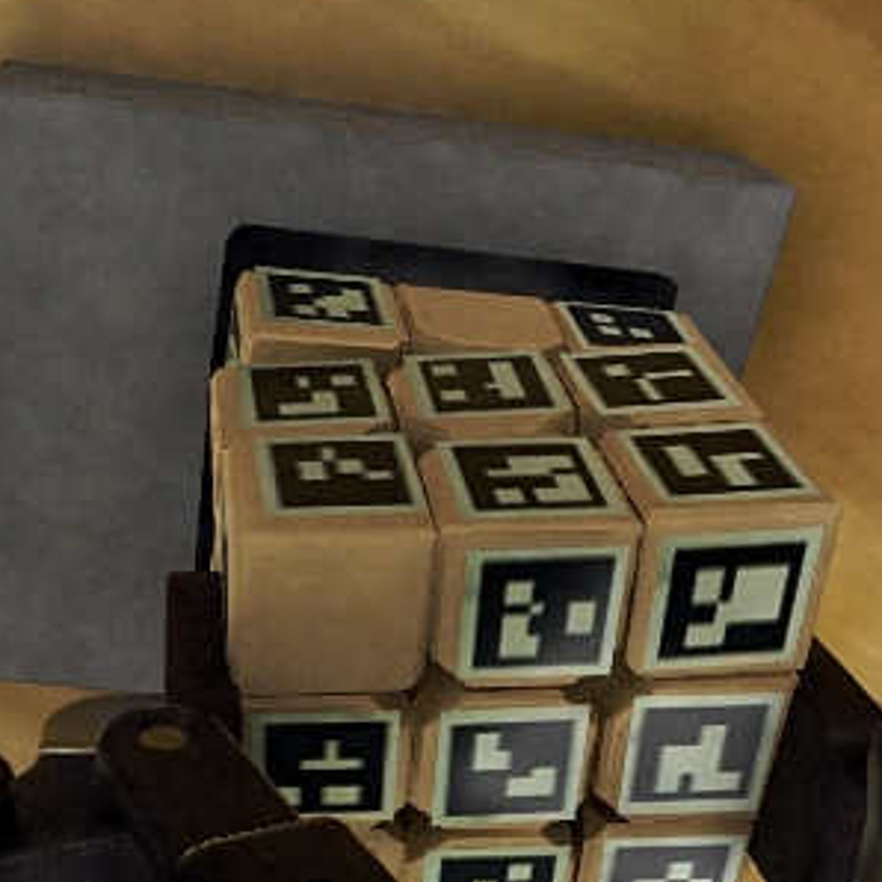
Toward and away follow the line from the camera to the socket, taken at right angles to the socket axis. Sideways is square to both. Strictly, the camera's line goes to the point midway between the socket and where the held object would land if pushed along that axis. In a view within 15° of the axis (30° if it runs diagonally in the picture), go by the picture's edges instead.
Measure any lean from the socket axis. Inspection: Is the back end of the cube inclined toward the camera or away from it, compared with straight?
The back end is inclined 6° away from the camera.
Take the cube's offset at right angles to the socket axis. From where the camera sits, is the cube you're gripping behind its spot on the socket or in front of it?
In front
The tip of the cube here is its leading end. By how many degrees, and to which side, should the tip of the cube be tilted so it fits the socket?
3° to the left
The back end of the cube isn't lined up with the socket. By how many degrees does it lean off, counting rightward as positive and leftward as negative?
-3°
